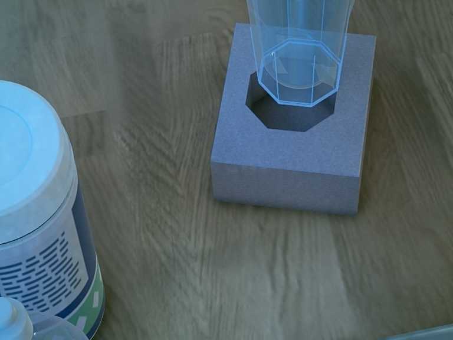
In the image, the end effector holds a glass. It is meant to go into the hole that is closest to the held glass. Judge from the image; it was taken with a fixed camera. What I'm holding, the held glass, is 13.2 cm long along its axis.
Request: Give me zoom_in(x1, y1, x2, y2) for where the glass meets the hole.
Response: zoom_in(200, 0, 430, 230)
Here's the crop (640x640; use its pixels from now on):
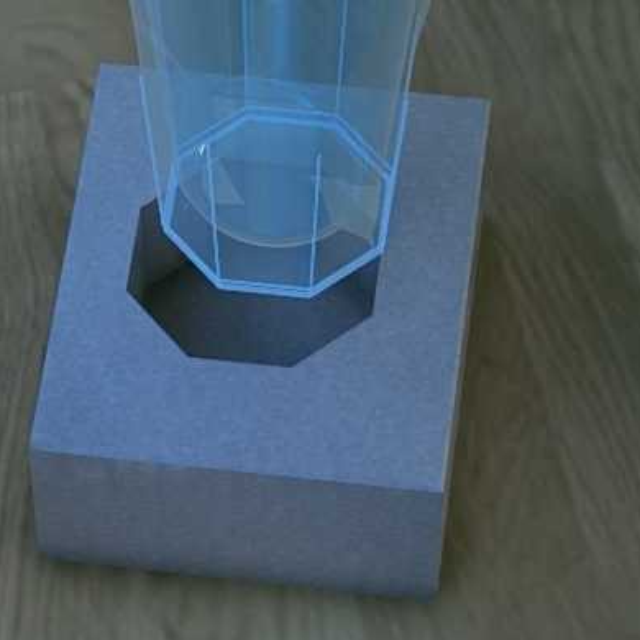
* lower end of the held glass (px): (278, 207)
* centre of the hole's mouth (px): (255, 260)
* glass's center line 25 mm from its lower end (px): (279, 148)
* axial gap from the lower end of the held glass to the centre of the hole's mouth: 3 mm
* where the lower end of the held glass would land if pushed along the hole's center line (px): (278, 214)
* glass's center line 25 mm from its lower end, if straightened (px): (278, 149)
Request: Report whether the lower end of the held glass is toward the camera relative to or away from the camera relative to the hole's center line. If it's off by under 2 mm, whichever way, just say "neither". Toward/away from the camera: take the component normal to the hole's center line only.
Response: away
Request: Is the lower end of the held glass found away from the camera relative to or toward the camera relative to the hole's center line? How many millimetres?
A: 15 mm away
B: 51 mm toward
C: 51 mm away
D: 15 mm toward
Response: A
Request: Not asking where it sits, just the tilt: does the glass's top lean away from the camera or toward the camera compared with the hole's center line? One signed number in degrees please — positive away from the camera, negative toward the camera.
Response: 0.7
